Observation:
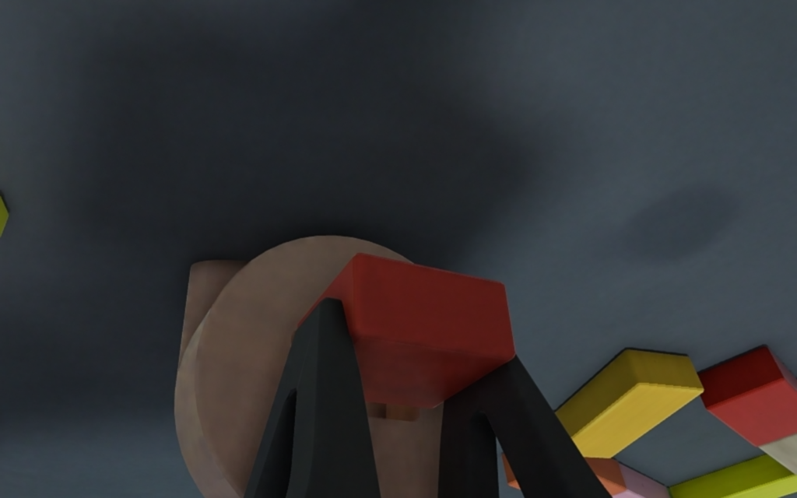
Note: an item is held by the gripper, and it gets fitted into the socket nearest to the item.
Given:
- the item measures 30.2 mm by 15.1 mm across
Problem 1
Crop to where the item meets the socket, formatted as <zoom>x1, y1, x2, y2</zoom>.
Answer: <zoom>150, 148, 500, 498</zoom>
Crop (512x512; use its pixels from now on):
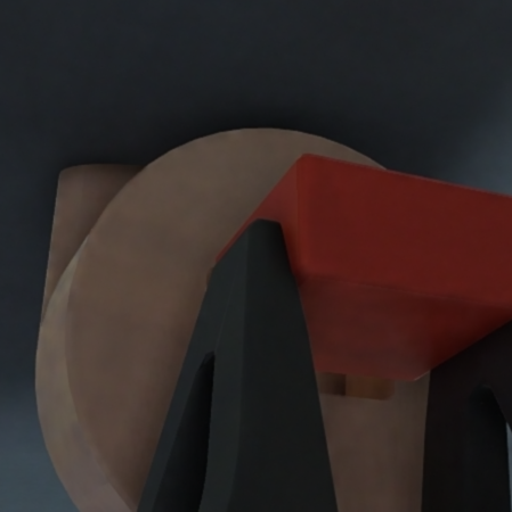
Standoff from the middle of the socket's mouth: 0.0178 m
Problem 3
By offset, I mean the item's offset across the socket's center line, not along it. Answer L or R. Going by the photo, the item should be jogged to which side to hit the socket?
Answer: R
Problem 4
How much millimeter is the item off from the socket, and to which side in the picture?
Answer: 5.7 mm to the left
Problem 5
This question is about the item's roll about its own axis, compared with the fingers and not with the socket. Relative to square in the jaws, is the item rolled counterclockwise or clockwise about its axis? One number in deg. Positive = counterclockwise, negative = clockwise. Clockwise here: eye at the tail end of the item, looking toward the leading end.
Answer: 0
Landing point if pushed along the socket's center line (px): [268, 351]
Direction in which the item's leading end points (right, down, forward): [-0.45, 0.49, 0.75]
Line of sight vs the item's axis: 32 deg
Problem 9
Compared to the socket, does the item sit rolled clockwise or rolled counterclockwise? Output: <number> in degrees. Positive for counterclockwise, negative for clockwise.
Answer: 1
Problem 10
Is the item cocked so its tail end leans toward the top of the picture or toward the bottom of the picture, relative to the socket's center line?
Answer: Up
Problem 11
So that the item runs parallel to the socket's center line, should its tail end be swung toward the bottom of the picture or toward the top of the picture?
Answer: Down
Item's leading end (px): [315, 321]
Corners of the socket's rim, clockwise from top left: [207, 265], [393, 296], [394, 401], [197, 378]
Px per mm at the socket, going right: 5.9
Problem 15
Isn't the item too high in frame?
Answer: No
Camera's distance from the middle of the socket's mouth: 15.2 cm
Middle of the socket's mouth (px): [302, 334]
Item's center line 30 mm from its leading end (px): [422, 229]
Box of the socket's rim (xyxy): [197, 265, 394, 401]
